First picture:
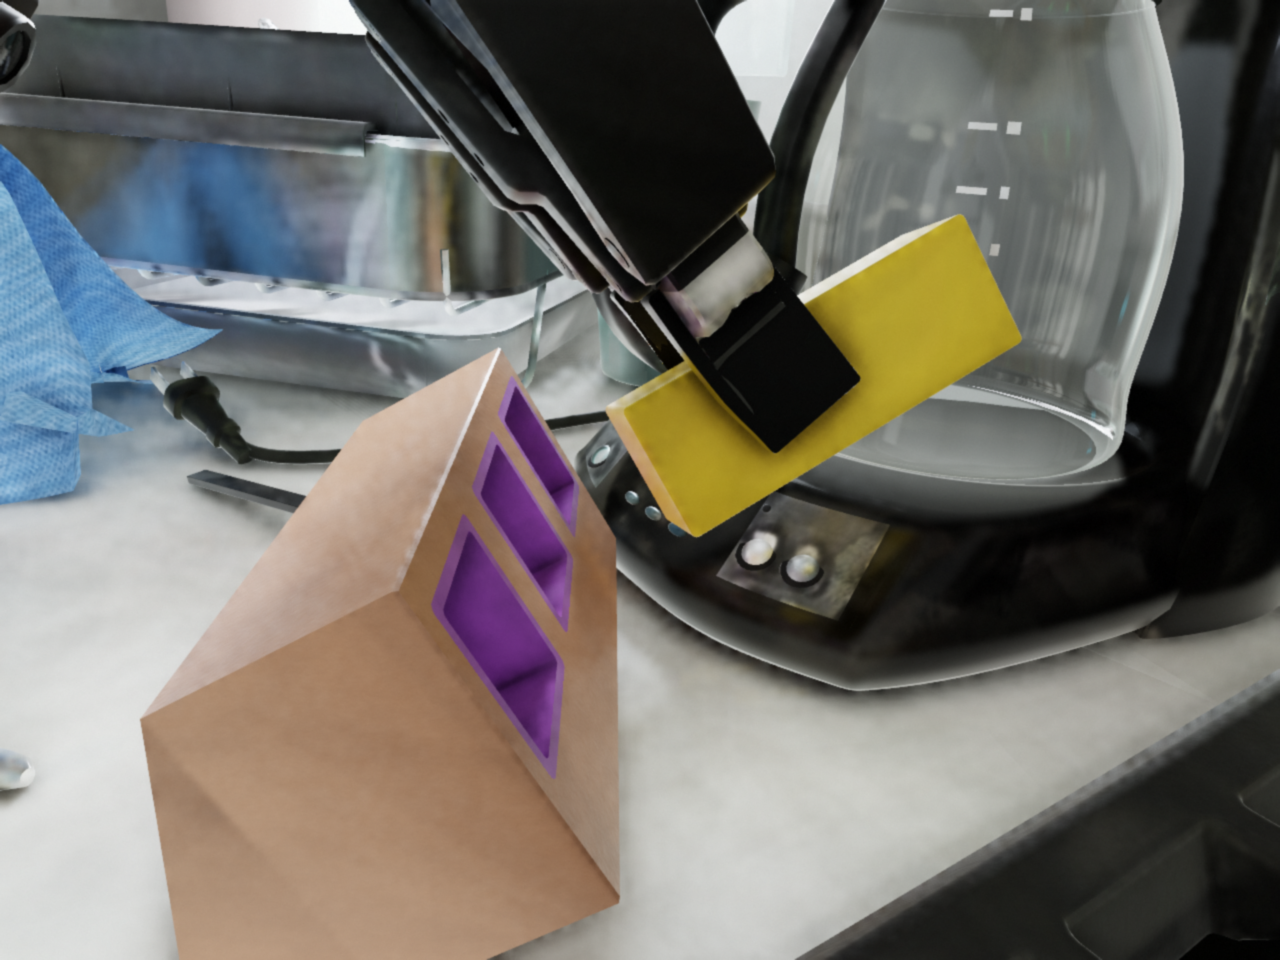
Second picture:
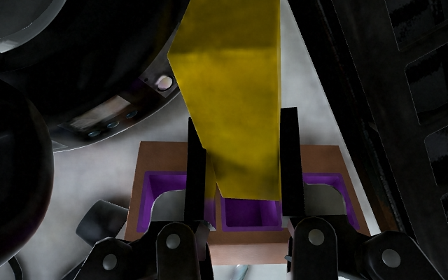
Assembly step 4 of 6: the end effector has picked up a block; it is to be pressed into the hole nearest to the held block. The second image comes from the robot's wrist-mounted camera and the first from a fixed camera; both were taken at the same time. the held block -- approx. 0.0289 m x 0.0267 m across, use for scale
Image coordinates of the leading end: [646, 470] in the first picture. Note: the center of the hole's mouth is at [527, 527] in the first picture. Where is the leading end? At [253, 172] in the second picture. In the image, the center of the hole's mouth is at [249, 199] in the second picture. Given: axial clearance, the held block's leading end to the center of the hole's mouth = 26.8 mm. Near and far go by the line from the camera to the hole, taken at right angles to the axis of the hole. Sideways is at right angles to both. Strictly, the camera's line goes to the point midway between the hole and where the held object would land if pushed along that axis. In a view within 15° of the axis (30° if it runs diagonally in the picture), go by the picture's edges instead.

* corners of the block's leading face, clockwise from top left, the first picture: [602, 407], [622, 409], [695, 540], [667, 521]
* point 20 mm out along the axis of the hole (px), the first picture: [613, 484]
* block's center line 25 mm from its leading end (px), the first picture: [749, 409]
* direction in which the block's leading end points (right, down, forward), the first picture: [-0.86, 0.51, -0.11]
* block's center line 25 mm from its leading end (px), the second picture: [247, 141]
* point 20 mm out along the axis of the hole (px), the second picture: [256, 182]
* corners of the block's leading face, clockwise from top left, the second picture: [229, 147], [282, 148], [280, 202], [221, 198]
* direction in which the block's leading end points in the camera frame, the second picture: [0.17, 0.61, 0.78]
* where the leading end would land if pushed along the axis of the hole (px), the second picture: [244, 196]
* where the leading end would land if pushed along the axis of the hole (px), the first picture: [533, 527]
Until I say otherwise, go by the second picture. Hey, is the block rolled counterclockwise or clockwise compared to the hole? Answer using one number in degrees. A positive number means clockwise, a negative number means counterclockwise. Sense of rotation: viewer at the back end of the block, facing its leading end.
11
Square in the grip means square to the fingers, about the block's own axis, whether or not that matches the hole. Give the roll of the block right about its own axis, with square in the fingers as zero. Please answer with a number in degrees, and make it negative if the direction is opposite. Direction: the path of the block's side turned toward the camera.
-6
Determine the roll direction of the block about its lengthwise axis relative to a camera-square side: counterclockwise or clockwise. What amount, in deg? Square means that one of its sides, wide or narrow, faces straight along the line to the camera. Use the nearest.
13° clockwise
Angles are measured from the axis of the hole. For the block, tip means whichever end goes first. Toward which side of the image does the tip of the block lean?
Right
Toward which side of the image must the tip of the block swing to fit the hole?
Left
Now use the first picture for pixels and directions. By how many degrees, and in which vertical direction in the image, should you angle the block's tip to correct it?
4° up
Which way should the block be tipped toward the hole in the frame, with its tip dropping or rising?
rising
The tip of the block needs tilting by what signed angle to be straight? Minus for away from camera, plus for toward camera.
-15°
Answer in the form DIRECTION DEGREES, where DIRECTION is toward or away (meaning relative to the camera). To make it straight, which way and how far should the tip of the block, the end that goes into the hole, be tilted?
away 15
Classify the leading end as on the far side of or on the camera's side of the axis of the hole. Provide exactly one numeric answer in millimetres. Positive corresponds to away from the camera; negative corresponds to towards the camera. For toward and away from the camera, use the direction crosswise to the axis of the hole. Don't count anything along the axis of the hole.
3.4
